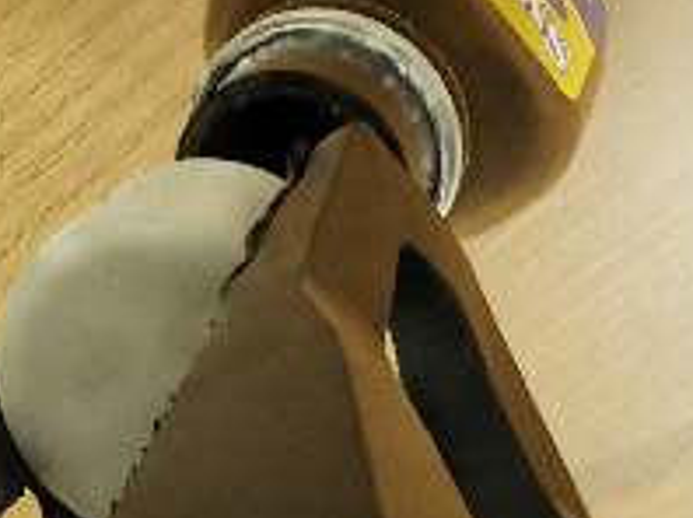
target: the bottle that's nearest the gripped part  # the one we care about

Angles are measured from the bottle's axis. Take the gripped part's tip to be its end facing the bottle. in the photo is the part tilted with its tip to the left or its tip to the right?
right
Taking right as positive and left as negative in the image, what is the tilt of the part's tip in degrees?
3°
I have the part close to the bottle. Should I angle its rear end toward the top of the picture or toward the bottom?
Bottom
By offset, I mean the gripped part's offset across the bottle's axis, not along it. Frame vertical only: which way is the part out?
Toward the bottom
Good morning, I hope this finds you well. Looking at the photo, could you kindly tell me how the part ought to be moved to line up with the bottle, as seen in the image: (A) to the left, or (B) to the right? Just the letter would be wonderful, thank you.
B
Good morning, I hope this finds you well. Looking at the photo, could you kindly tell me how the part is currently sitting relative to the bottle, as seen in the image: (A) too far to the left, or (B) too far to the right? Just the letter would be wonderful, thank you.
A
